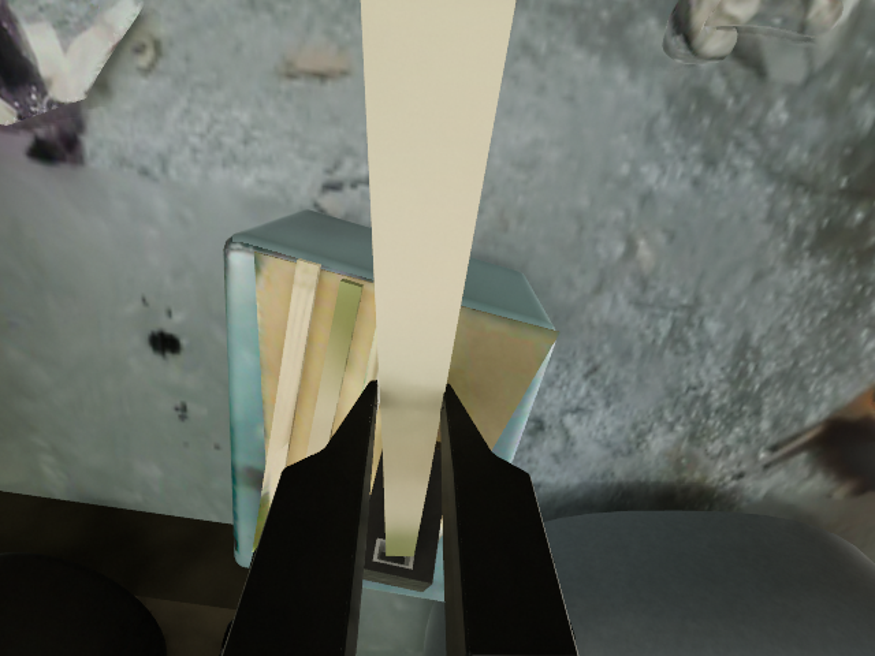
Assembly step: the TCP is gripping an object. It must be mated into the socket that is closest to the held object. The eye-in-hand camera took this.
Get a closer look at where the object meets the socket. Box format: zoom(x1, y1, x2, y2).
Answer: zoom(320, 490, 460, 630)
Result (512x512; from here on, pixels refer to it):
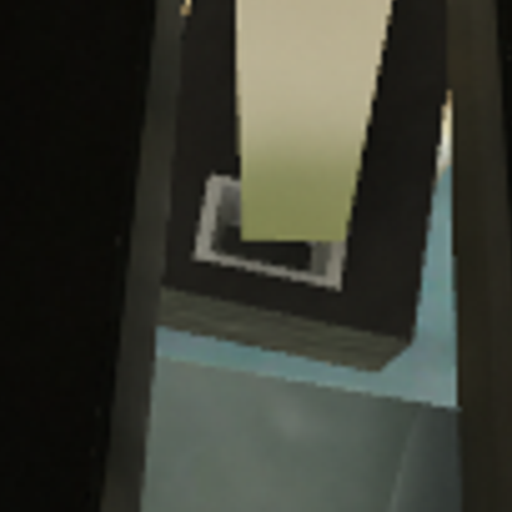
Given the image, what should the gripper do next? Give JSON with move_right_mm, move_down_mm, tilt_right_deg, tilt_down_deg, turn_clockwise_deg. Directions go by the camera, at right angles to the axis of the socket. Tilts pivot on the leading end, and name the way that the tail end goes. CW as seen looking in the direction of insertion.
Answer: {"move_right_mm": -2.0, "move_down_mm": 0.3, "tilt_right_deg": 7, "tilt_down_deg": 0, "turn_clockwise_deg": 9}
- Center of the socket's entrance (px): [273, 230]
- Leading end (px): [293, 218]
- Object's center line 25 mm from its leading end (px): [297, 174]
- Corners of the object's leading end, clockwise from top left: [244, 194], [345, 196], [344, 242], [240, 240]
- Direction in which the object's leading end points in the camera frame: [-0.09, 0.63, 0.77]
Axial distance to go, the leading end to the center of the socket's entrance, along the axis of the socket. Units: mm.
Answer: Hard to tell from nearly end-on: probably 0 to 14 mm. A look from the side would settle it.
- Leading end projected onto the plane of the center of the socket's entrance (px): [287, 229]
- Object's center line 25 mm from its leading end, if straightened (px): [320, 175]
